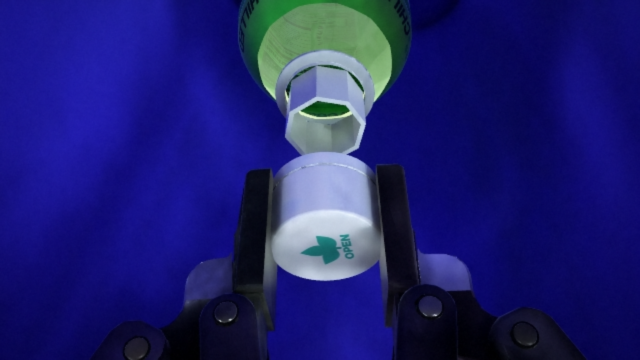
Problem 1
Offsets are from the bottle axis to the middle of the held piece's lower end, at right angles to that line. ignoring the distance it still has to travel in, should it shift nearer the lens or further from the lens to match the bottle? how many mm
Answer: nearer the lens, 4.4 mm

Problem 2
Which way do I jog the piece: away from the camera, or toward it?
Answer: toward

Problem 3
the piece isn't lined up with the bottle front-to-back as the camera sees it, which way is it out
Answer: back, away from the camera

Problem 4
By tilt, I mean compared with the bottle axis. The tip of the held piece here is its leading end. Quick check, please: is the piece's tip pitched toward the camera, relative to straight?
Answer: Yes
